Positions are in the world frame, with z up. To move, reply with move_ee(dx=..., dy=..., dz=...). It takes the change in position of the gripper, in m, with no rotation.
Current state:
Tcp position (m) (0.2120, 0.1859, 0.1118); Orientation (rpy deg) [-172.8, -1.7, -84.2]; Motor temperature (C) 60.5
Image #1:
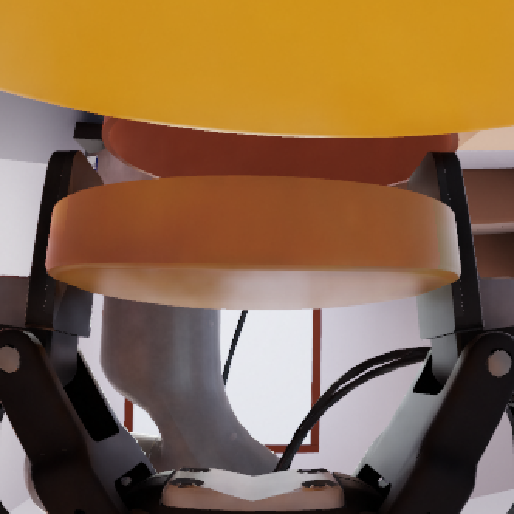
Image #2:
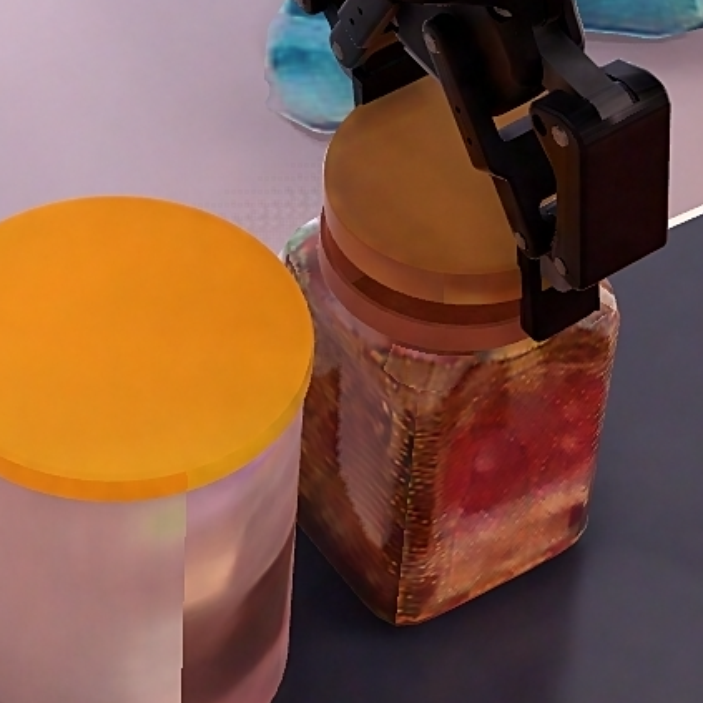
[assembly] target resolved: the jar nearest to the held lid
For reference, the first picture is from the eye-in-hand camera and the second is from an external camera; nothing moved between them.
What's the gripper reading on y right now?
0.1859 m
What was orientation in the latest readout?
[-172.8, -1.7, -84.2]
